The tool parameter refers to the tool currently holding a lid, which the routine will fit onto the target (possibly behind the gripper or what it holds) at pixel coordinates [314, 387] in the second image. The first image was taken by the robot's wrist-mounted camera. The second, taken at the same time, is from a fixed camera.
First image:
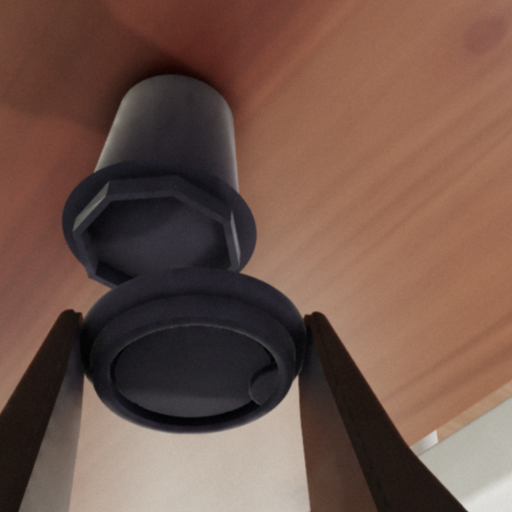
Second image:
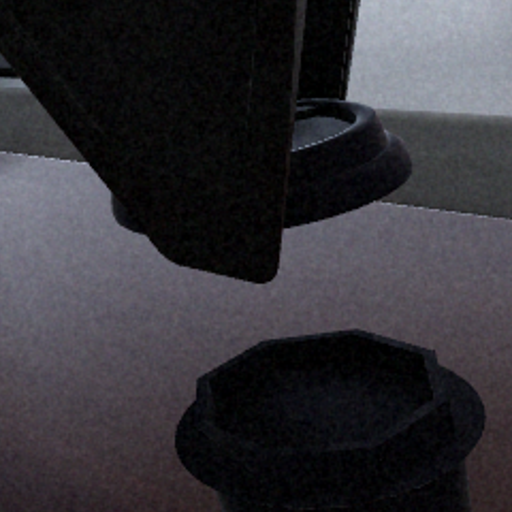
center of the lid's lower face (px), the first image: (194, 343)
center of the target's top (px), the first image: (158, 250)
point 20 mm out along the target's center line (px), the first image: (145, 338)
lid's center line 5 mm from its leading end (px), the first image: (194, 368)
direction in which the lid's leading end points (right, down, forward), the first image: [-0.07, -0.69, 0.72]
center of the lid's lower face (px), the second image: (257, 189)
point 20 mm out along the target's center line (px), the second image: (275, 232)
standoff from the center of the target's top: 23 mm
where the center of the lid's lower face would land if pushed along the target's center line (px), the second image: (300, 355)
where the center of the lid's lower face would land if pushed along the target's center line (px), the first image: (203, 241)

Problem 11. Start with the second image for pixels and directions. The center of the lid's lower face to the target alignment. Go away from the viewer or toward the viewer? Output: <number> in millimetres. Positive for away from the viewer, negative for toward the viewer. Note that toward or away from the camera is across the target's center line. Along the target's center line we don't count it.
-9

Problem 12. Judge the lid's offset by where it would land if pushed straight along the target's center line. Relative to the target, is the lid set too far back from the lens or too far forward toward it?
Too far back from the lens, 9 mm.

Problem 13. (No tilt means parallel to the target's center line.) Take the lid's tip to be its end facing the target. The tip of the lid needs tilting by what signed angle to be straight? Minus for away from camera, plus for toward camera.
-4°

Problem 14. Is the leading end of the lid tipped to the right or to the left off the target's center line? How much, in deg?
1 deg left

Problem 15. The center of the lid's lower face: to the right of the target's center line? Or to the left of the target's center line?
left
